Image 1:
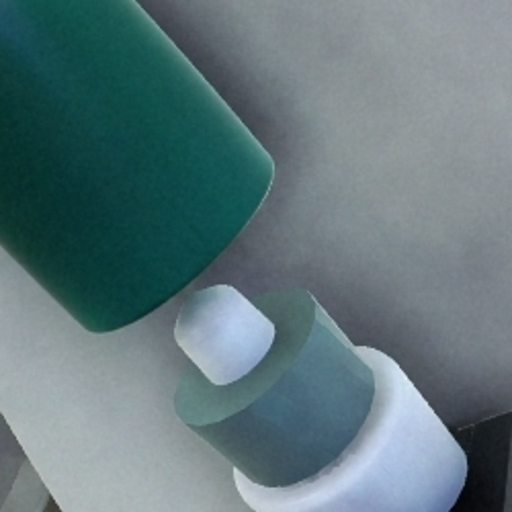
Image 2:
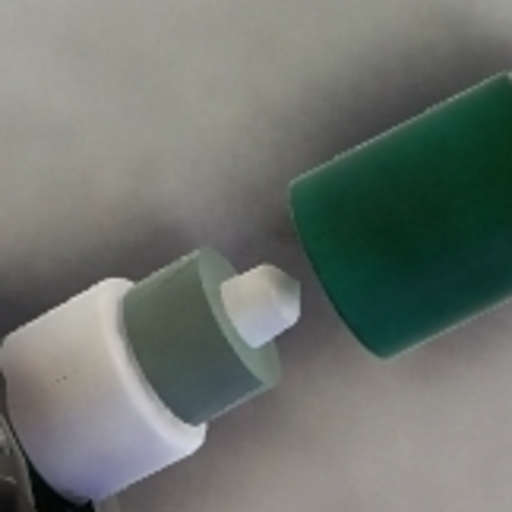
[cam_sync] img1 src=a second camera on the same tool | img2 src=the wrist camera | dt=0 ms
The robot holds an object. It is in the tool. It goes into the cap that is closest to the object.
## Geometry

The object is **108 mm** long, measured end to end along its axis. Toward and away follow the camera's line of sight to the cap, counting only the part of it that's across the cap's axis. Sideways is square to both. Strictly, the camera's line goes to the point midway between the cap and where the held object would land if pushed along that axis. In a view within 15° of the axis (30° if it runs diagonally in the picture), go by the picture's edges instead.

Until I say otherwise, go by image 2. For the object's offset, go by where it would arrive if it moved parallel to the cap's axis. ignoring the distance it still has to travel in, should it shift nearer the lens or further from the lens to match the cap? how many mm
further from the lens, 2 mm
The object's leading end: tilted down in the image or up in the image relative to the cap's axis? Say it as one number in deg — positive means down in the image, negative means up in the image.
-1
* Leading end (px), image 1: [185, 294]
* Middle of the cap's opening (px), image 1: [176, 241]
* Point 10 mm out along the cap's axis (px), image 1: [258, 329]
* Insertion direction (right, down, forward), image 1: [-0.61, -0.64, -0.47]
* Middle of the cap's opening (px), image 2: [338, 269]
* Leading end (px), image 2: [300, 282]
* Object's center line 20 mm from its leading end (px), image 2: [124, 376]
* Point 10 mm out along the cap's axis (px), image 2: [248, 315]
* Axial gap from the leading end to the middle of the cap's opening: 3 mm
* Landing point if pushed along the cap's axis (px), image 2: [330, 266]
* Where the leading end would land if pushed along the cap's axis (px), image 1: [155, 264]
